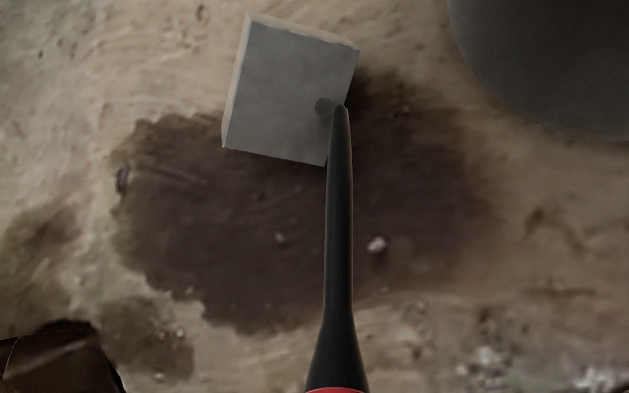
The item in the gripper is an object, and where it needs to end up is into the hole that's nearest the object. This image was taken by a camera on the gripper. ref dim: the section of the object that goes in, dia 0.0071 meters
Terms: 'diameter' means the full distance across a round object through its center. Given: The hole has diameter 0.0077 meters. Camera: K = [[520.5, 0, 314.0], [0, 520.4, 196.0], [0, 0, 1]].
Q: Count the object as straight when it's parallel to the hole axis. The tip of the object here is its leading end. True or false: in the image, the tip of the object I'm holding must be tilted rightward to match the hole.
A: False
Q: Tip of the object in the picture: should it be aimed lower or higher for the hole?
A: lower
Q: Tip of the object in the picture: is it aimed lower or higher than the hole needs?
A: higher
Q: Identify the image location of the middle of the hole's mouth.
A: (324, 107)
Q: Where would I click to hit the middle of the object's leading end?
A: (340, 107)
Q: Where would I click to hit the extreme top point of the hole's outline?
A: (324, 97)
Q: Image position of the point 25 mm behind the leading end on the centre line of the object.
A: (340, 144)
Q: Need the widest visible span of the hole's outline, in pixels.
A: 20 px
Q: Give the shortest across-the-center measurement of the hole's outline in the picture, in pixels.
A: 19 px
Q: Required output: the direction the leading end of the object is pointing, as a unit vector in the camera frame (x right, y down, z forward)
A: [0.05, -0.63, 0.78]
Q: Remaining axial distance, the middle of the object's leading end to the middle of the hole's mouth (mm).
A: 0.9 mm
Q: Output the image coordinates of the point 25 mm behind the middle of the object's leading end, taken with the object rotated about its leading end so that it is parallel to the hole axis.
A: (356, 130)
